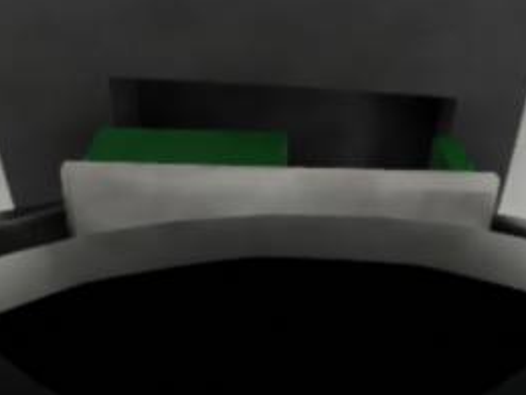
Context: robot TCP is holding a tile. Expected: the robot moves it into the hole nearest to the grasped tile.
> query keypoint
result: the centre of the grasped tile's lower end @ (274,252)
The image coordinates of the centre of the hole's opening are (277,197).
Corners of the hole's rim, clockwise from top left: (107,76), (457,98), (417,294), (139,271)
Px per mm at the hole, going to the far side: 4.2
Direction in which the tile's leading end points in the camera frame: [0.00, -0.43, 0.90]
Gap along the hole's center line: 10.7 mm
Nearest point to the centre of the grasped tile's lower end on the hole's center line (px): (271,236)
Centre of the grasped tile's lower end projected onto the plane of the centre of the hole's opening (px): (280,213)
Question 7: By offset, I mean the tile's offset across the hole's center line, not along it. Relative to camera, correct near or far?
Near
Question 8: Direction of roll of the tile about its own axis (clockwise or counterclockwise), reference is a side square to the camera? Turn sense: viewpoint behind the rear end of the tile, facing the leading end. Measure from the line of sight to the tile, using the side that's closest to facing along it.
Clockwise
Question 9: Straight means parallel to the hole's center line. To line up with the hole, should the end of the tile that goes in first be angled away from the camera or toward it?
toward
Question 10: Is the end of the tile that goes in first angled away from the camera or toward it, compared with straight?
away
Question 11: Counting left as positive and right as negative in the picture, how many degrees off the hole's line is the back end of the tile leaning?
-5°
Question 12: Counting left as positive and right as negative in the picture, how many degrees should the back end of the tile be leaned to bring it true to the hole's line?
5°
